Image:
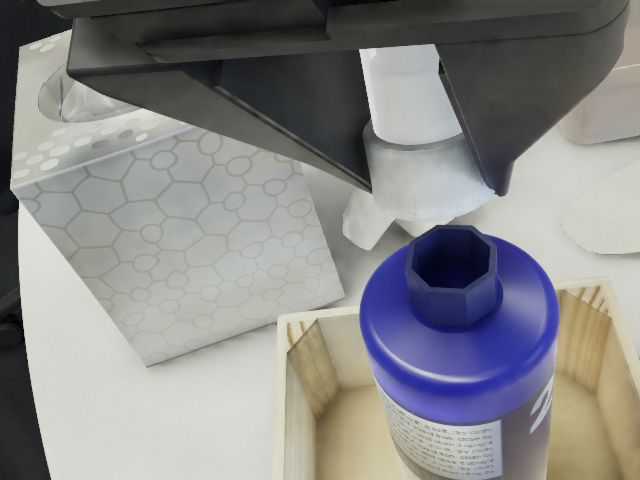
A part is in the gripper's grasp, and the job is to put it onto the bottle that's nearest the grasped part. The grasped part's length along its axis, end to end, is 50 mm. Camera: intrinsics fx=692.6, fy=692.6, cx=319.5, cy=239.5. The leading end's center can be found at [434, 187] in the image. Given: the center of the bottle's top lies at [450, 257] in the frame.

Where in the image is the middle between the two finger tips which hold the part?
[434, 168]
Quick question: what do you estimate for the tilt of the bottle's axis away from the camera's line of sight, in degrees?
40°
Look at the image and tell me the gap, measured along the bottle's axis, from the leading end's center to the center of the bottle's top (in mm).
17.1 mm
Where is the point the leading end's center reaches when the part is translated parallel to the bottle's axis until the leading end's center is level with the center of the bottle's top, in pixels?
[440, 237]
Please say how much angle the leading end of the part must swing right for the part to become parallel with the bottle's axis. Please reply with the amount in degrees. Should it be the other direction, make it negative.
-1
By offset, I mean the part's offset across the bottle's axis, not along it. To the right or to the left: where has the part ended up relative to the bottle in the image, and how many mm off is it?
To the left, 1.9 mm
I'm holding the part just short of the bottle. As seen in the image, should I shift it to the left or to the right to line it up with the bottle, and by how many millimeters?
To the right, 1.9 mm
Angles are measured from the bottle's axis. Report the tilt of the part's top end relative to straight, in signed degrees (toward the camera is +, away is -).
-13°
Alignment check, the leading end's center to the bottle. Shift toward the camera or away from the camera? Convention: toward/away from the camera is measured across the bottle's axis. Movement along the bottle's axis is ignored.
toward
